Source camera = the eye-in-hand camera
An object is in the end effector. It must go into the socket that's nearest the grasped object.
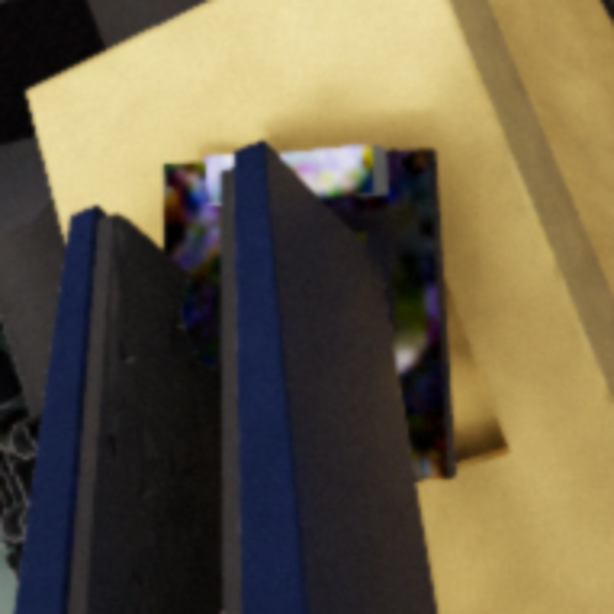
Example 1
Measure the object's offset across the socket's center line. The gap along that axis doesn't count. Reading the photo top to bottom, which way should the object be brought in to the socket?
Toward the bottom
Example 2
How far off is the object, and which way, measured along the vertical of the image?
4.2 mm toward the top
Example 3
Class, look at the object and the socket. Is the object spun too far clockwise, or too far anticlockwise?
clockwise
